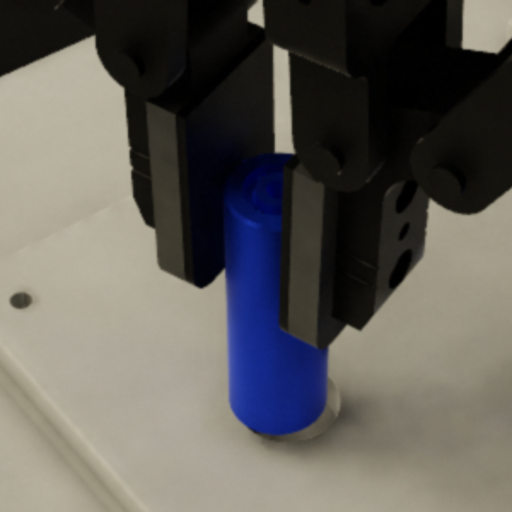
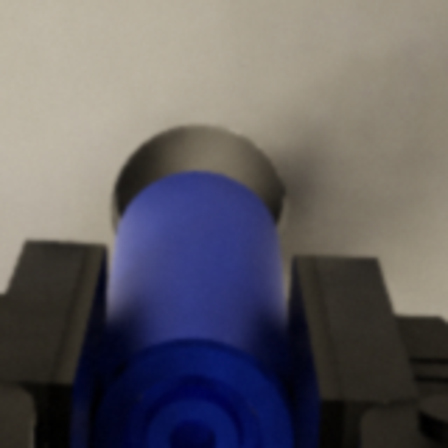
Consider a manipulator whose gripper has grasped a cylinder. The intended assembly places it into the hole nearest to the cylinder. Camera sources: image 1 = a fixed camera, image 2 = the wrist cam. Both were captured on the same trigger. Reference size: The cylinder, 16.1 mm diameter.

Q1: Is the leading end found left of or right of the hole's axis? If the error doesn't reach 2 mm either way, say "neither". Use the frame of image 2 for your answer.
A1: neither
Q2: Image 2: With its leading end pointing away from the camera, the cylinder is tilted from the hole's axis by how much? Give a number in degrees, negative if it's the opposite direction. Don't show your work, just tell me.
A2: -1
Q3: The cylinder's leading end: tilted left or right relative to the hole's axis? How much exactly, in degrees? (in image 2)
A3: 0 deg
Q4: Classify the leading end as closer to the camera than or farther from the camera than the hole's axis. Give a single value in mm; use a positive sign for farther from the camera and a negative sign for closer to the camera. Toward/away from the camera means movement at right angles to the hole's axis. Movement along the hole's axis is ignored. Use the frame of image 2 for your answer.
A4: 3
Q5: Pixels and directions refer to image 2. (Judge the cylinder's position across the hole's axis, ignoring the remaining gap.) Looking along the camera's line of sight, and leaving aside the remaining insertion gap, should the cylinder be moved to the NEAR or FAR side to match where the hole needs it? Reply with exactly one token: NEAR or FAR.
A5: NEAR
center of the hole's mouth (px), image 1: (287, 400)
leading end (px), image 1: (277, 397)
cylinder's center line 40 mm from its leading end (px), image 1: (278, 231)
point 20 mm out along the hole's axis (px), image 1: (289, 320)
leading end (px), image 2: (197, 249)
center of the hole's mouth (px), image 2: (199, 210)
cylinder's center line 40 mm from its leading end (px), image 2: (193, 397)
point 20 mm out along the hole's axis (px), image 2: (198, 266)
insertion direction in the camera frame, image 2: [0.08, -0.21, 0.97]
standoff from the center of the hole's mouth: 4 mm
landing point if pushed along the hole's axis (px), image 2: (197, 239)
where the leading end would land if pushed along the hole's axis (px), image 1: (277, 411)
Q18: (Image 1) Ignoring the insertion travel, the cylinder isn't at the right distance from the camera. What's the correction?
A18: Move it farther from the camera.
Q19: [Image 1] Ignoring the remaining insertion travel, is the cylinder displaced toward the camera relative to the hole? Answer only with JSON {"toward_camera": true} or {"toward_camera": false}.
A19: {"toward_camera": true}
